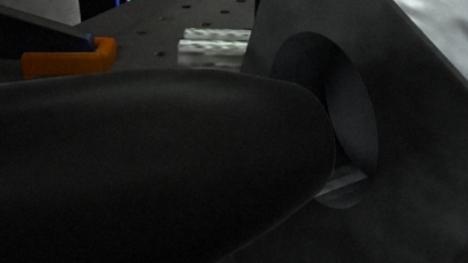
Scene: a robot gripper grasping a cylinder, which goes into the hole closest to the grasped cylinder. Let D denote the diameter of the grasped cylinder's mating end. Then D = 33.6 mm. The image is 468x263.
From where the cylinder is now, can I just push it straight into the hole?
Not yet. Tilt the cylinder's rear end 3° down in the image and 7° away from the camera, pivoting on its leading end. Shift the cylinder 2.8 mm up in the image and 4.0 mm toward the camera. Then slide it straight in.
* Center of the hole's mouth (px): [318, 121]
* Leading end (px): [301, 139]
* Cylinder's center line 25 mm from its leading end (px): [199, 162]
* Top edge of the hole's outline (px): [292, 34]
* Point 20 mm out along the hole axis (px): [236, 144]
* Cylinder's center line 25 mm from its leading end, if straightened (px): [195, 171]
